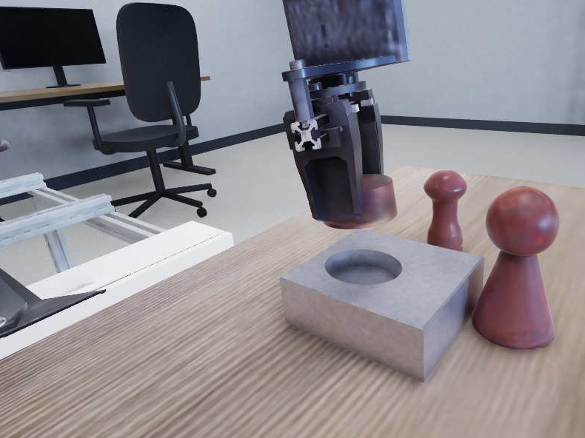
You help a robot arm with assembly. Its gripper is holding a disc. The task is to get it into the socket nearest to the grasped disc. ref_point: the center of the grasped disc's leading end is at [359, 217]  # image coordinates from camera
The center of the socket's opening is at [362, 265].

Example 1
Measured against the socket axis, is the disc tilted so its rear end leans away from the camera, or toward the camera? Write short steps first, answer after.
If it were straight, the disc would be seen about 68° from end-on
It's seen about 71° from end-on
Its rear end leans 71 - 68 = 3° away from the camera, so its lower end points toward the camera
=> Away

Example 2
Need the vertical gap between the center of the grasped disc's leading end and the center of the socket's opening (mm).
27.7 mm

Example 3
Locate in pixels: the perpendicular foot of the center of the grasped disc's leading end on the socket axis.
[359, 217]
